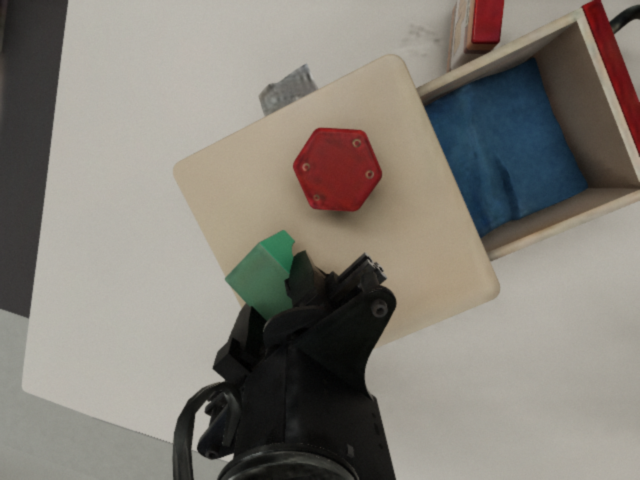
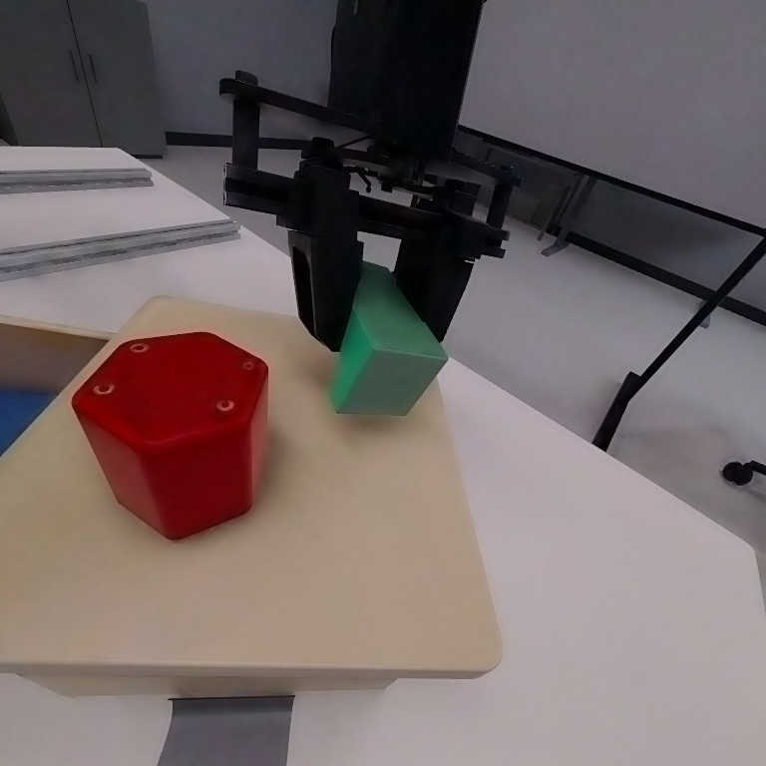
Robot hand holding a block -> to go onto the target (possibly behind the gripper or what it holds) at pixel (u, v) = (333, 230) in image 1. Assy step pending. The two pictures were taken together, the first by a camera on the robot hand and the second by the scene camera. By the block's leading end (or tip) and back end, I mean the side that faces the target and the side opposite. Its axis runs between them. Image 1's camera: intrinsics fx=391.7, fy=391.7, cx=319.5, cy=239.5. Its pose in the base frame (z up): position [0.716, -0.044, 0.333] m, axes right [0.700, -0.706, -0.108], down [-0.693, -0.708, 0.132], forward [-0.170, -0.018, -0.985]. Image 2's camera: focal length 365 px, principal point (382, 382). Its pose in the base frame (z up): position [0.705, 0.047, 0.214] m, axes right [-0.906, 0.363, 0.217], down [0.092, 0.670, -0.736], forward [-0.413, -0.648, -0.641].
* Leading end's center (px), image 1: (304, 284)
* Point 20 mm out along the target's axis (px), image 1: (330, 234)
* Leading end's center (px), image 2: (349, 360)
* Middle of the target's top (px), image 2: (275, 419)
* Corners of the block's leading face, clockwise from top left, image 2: (299, 311), (359, 322), (406, 417), (335, 415)
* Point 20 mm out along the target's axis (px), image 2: (276, 381)
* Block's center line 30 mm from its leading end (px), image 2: (380, 297)
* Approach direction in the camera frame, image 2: [-0.22, 0.74, 0.64]
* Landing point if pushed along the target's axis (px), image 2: (342, 394)
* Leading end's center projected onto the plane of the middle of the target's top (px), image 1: (309, 276)
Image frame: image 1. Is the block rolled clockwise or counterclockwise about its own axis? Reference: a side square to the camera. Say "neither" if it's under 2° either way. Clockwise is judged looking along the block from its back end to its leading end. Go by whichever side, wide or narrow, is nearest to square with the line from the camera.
Clockwise
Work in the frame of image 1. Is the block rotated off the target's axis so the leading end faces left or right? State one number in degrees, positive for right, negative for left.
10.6
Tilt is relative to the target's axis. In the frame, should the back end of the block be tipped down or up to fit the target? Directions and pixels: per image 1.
up
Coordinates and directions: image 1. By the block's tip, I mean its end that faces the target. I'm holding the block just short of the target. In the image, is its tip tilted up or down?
Up
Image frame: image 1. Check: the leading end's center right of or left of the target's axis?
Left
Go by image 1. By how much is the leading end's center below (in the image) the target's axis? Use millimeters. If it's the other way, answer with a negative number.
27.9
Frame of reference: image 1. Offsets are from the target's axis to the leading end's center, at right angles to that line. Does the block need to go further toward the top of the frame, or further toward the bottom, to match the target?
Further toward the top
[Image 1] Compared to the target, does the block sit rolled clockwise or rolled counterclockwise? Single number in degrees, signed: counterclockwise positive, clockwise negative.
19.5
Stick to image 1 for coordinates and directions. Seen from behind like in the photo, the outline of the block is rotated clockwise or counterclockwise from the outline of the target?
counterclockwise
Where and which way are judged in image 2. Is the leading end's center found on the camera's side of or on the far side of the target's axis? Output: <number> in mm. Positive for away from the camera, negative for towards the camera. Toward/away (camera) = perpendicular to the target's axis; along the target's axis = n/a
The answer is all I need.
18.4
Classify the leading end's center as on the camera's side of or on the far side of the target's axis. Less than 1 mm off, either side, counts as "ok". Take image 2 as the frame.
Far side
